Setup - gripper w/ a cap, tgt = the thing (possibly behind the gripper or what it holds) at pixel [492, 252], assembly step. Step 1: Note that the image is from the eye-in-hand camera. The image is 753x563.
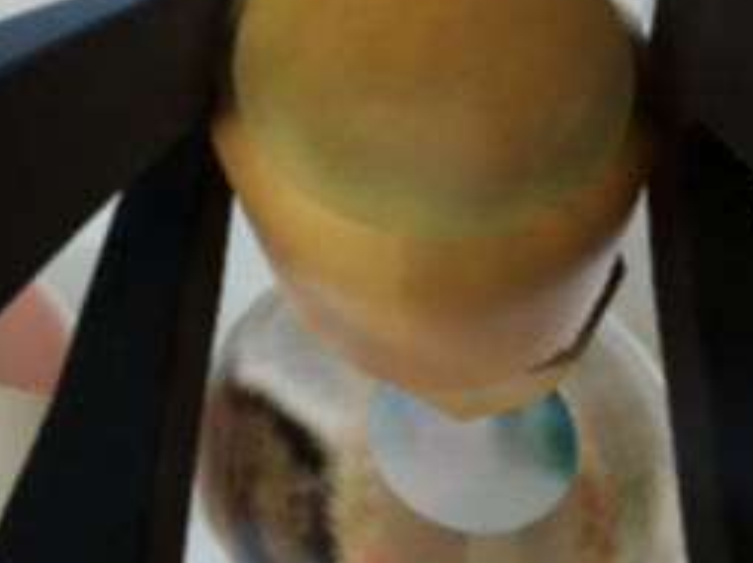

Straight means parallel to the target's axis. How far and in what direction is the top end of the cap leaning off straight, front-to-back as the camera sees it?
4.3° away from the camera
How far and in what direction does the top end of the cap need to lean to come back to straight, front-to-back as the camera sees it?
4.3° toward the camera
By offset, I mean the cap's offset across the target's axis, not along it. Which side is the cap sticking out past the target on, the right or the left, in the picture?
left
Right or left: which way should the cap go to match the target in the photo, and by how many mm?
Right, 6 mm
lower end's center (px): (438, 223)
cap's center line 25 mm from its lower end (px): (454, 82)
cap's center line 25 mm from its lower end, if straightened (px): (455, 104)
